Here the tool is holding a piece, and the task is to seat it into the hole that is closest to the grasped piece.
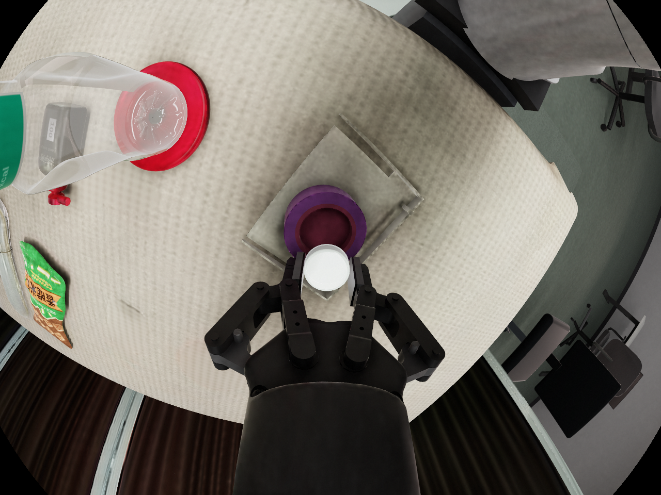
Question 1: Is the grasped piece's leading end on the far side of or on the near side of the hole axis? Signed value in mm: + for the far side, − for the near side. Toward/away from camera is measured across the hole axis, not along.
26.2
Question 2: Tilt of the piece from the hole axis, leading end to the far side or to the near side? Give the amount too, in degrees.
8.6 deg to the far side
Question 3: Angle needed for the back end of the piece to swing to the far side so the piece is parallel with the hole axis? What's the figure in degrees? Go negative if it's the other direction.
8.6
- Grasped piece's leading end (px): (326, 264)
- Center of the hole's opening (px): (326, 233)
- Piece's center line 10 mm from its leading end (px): (326, 269)
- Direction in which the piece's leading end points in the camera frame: [-0.02, -0.33, 0.94]
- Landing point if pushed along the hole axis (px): (326, 262)
